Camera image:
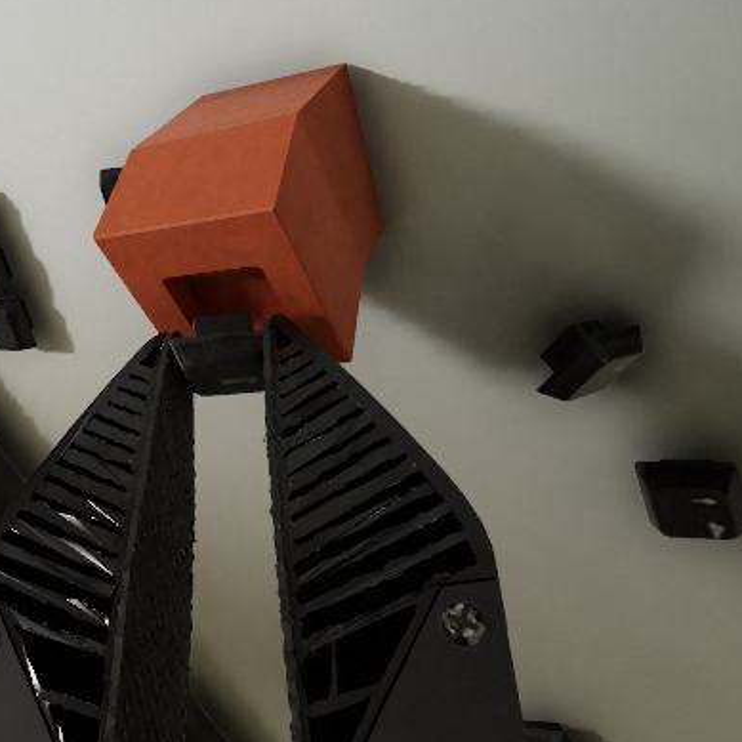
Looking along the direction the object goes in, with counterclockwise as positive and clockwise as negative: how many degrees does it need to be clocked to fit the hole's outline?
16.7°
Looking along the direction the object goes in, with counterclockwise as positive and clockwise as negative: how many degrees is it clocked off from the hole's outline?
-16.7°
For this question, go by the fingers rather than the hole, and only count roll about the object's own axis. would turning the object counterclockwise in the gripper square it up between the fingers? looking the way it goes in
yes
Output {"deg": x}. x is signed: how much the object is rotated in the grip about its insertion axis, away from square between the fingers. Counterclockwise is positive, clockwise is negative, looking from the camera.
{"deg": -9.1}
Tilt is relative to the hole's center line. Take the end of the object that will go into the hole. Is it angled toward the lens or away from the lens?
Toward the lens
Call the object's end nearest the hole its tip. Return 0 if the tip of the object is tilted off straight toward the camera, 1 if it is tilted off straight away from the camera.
0
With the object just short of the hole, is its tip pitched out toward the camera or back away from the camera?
Out toward the camera
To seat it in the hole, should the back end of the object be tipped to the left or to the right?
left
